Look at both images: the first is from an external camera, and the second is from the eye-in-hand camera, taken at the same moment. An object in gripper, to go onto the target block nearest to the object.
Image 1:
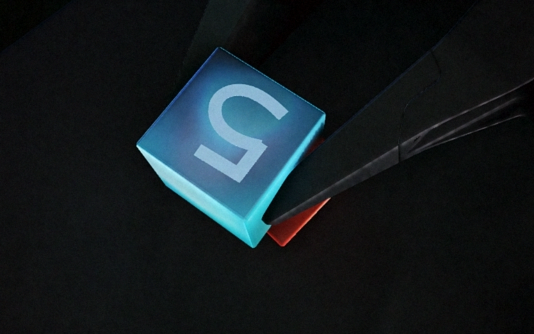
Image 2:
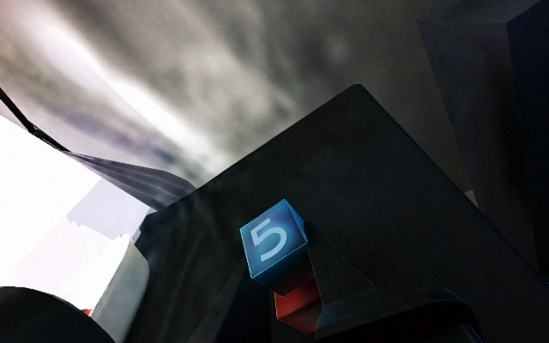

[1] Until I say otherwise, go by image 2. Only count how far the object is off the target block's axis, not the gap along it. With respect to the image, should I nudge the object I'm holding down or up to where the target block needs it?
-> down
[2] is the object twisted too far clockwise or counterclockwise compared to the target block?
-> counterclockwise
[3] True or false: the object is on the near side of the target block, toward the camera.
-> False
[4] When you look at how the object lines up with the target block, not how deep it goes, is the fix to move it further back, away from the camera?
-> No
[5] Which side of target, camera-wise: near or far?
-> Far.
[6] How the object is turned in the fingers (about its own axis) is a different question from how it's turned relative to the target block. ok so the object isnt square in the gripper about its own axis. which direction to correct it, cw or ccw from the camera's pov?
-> cw
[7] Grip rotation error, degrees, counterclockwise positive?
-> +10.8°
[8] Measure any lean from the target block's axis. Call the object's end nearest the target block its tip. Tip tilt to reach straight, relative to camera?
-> 10.5° toward the camera.
